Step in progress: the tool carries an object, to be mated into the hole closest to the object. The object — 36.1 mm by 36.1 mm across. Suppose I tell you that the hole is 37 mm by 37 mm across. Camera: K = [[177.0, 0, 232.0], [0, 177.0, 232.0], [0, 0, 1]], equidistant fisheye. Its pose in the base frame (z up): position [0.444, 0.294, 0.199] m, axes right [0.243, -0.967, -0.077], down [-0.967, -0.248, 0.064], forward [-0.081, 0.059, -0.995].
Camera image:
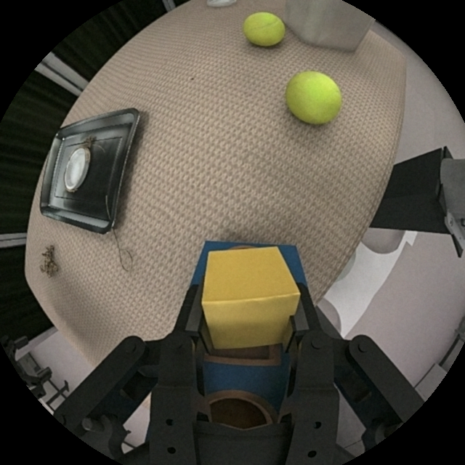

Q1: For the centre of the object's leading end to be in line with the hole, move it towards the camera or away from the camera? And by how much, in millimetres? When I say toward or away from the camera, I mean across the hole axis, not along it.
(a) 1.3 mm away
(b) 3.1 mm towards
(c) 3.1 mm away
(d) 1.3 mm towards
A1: b

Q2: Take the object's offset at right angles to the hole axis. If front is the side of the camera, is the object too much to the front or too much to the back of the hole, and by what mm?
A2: Too much to the back, 3.1 mm.

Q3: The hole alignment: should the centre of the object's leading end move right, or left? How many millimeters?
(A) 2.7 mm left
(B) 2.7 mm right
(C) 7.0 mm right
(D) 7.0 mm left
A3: A

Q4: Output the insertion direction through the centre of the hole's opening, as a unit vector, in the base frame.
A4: [-0.85, -0.17, -0.49]

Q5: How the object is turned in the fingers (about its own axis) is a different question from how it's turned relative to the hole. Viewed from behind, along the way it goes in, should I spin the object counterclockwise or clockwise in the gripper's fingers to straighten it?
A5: clockwise

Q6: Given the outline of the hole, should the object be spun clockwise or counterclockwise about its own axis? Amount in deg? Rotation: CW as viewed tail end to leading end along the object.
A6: 8 degrees clockwise

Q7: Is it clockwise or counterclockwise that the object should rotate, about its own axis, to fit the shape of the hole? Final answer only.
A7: Clockwise

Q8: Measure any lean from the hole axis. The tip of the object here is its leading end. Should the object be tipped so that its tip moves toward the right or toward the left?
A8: Its tip should move toward the left.

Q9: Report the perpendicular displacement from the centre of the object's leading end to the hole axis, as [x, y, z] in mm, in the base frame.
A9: [-2.0, 2.6, 2.6]

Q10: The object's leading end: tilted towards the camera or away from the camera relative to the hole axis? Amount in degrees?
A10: 7 degrees towards

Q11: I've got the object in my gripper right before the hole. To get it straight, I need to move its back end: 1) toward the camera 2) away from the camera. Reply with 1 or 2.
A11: 1

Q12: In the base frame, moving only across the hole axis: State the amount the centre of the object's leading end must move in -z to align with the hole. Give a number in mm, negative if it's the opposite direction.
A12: -2.6
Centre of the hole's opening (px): (241, 329)
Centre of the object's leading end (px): (247, 319)
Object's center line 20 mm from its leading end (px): (247, 295)
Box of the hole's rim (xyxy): [204, 301, 274, 359]
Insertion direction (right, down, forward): [0.00, 0.84, 0.55]
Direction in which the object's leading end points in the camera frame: [0.06, 0.90, 0.43]
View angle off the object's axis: 36 degrees
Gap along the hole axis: 6.8 mm
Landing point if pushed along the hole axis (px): (246, 325)
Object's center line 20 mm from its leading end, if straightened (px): (250, 300)
